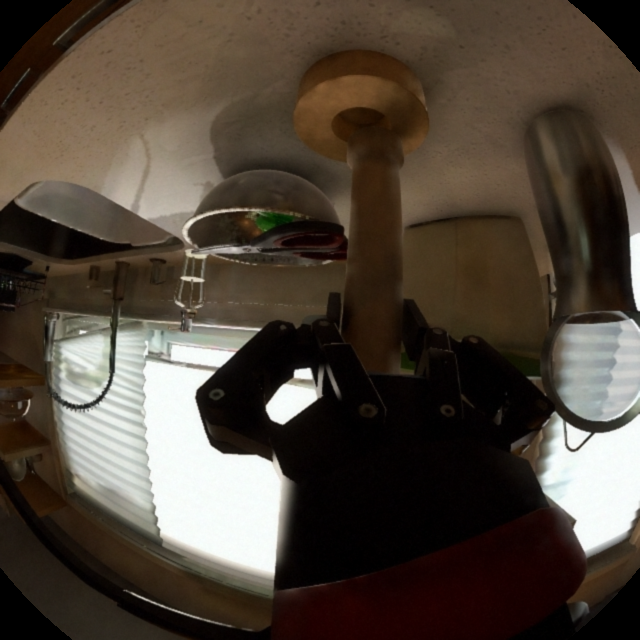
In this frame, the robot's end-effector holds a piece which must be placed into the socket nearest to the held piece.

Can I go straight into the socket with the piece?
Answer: Not yet. Move the piece 9.8 mm left and 11.0 mm towards the camera. Then guide it straight in.
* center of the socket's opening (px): [361, 127]
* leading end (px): [375, 142]
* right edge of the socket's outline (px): [391, 128]
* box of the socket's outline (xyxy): [331, 107, 391, 144]
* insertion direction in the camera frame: [0.07, -1.00, 0.07]
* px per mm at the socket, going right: 1.4
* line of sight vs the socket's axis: 46°
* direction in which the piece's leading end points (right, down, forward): [0.07, -1.00, 0.07]
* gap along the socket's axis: 5.7 mm
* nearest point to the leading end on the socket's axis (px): [361, 132]
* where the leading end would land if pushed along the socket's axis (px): [374, 137]
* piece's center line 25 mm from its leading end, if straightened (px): [375, 168]
